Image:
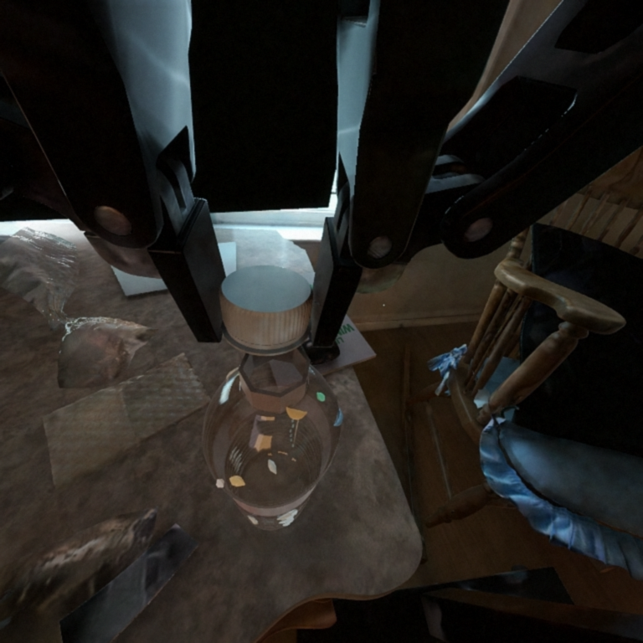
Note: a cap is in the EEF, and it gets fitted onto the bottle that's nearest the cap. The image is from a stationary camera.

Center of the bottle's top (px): [275, 364]
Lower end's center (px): [268, 323]
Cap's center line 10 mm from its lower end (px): [268, 300]
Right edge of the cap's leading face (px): [310, 323]
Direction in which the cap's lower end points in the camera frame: [-0.15, 0.76, 0.64]
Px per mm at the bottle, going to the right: 3.0
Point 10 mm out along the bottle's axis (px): [275, 346]
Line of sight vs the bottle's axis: 35°
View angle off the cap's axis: 49°
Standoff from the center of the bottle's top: 0.0082 m
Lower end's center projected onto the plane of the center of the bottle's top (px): [268, 338]

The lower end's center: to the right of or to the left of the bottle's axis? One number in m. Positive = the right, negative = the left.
-0.0024

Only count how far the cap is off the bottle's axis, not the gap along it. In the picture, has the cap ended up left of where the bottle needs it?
Yes

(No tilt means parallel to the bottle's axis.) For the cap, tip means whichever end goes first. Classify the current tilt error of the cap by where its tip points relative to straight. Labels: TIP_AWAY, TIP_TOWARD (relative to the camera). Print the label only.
TIP_TOWARD

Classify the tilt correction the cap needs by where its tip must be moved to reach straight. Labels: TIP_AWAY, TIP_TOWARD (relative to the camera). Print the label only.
TIP_AWAY

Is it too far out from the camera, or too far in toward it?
Too far out from the camera, 11.9 mm.

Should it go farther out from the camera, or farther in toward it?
Farther in toward the camera, 11.9 mm.
